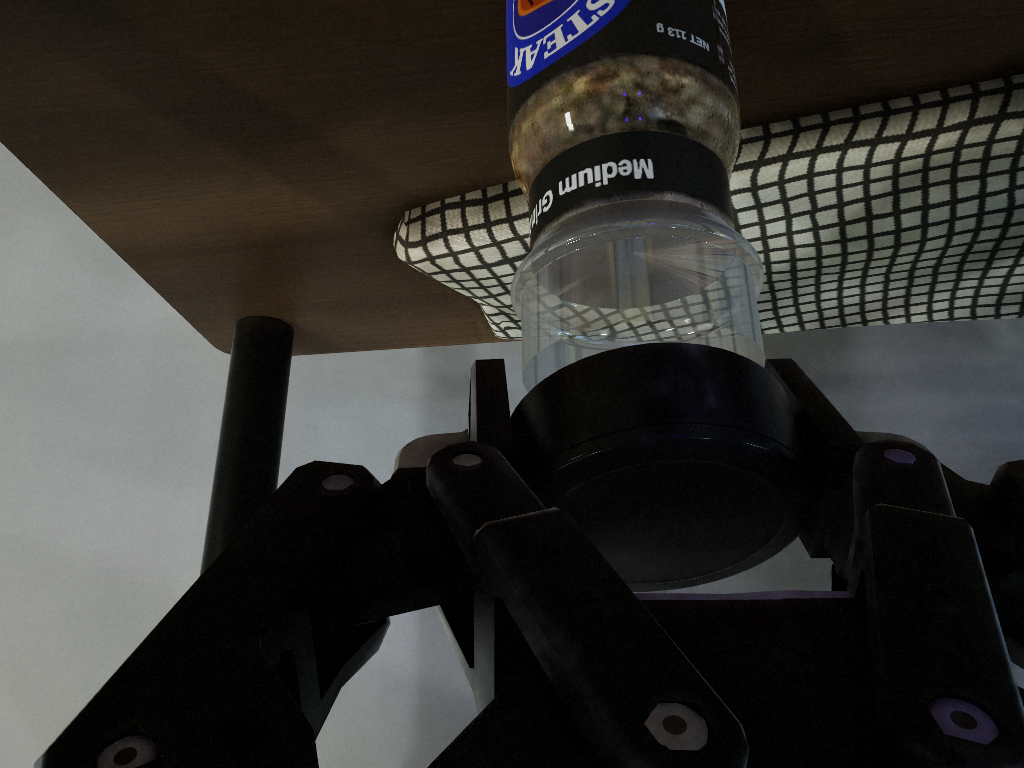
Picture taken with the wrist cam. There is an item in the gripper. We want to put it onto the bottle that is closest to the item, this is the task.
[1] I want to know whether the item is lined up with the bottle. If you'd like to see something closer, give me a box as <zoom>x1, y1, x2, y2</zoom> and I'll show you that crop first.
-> <zoom>380, 190, 890, 700</zoom>
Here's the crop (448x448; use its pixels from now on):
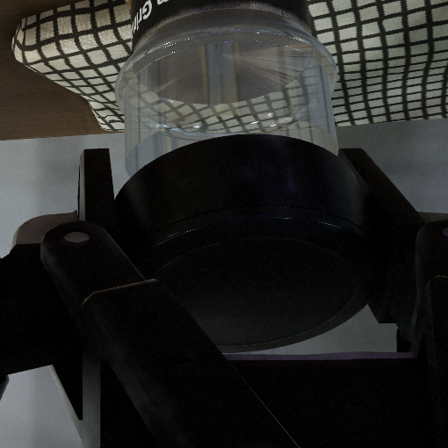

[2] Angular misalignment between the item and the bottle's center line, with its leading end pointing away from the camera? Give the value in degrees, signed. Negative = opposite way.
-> 16

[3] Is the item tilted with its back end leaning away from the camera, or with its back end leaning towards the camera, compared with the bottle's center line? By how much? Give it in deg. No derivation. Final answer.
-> 16° towards

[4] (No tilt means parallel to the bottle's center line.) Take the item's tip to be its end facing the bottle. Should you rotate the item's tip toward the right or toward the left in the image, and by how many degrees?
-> Toward the right, 4°

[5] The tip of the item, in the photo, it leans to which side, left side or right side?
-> left

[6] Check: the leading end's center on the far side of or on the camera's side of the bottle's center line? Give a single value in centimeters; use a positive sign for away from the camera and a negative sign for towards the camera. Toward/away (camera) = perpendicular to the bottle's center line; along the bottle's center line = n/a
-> -0.7

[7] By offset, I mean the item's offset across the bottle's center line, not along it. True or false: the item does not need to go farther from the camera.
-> False
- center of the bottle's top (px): (224, 96)
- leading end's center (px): (233, 216)
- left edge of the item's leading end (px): (111, 230)
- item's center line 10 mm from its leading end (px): (239, 256)
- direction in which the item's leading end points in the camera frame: [-0.03, -0.77, 0.64]
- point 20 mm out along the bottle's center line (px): (230, 174)
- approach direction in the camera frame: [-0.01, -0.92, 0.39]

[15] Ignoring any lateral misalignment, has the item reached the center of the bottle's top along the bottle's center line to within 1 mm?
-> no
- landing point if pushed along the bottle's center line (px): (222, 82)
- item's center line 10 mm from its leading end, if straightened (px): (236, 262)
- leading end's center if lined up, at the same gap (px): (234, 226)
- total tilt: 16°
